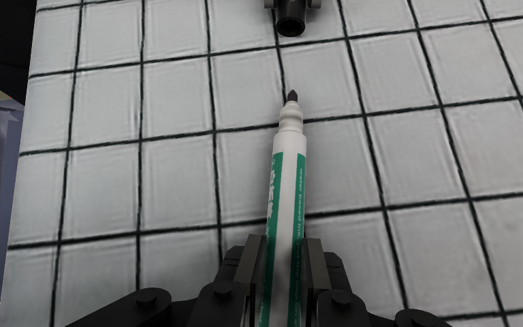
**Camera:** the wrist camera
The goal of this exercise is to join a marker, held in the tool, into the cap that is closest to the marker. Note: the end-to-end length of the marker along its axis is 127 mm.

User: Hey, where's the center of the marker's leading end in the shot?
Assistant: (292,90)
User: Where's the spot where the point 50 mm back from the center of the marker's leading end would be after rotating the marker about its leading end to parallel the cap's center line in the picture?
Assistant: (287,190)
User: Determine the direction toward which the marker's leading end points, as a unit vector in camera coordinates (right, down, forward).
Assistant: [0.08, -0.93, 0.37]
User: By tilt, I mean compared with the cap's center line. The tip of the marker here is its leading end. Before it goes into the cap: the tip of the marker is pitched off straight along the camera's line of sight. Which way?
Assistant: Away from the lens
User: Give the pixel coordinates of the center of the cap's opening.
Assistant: (290,27)
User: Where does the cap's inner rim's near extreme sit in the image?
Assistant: (290,19)
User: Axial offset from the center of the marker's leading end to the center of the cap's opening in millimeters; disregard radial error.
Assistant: 39.6 mm
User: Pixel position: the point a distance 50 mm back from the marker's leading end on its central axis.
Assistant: (287,188)
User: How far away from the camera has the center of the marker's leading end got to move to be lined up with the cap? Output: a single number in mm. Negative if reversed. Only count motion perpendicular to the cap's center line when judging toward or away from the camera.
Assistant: 3.2
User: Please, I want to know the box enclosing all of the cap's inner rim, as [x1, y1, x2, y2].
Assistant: [279, 19, 301, 35]
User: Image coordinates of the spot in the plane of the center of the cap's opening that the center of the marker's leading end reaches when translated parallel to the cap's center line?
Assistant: (296,23)
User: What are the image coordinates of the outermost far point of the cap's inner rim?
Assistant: (290,35)
